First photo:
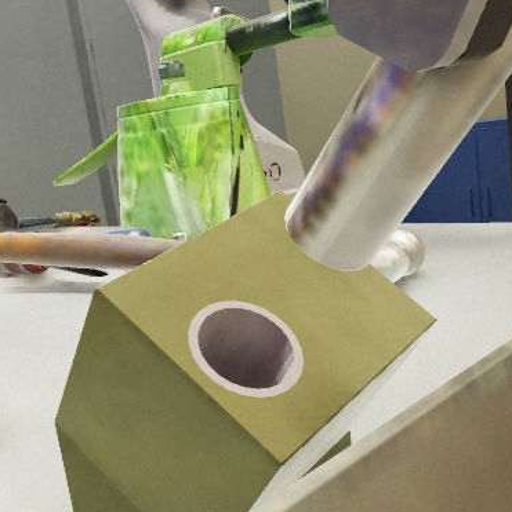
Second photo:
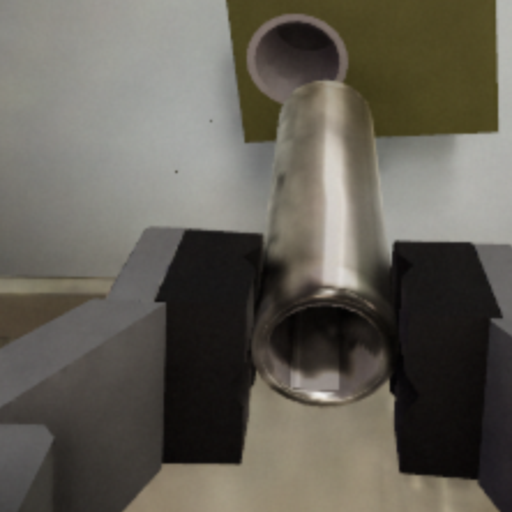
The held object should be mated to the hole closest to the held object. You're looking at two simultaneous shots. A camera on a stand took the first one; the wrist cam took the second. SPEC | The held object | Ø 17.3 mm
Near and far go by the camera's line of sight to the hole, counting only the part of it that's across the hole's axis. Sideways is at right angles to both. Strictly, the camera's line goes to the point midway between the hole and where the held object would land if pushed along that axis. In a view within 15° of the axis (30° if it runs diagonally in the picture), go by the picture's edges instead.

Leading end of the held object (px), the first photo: [328, 236]
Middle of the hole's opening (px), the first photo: [246, 346]
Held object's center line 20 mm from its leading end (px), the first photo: [388, 145]
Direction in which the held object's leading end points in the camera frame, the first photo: [-0.39, 0.64, 0.67]
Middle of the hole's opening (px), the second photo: [297, 60]
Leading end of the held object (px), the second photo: [325, 119]
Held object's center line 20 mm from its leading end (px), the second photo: [325, 187]
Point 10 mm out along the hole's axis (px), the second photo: [291, 80]
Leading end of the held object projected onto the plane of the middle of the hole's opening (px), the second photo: [333, 61]
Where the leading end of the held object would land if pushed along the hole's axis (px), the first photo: [274, 329]
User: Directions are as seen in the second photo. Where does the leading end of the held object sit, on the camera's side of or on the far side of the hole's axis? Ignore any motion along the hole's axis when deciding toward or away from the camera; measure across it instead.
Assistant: Camera's side
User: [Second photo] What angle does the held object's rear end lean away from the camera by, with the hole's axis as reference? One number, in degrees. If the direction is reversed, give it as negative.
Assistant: 1
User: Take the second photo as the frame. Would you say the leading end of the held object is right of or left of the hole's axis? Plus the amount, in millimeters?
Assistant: 8.1 mm right
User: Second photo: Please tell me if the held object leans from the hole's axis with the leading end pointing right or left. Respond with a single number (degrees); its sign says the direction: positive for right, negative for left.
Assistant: -4
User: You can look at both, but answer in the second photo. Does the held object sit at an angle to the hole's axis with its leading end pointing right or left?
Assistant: Left
